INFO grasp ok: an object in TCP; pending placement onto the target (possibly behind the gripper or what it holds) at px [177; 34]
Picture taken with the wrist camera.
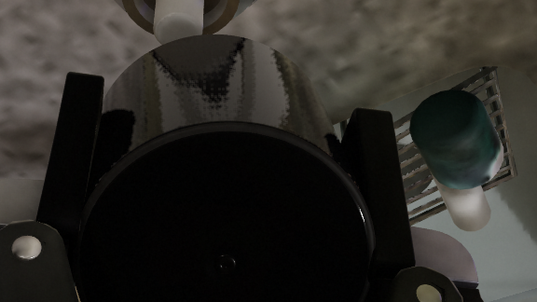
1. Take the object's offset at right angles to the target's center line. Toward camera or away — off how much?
3 mm away from the camera.
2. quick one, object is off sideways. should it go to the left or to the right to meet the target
to the left
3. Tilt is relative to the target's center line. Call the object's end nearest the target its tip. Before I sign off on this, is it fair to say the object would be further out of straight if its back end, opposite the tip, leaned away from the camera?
No
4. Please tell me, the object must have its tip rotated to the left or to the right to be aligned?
To the right.
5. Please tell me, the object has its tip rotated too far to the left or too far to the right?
Too far to the left.
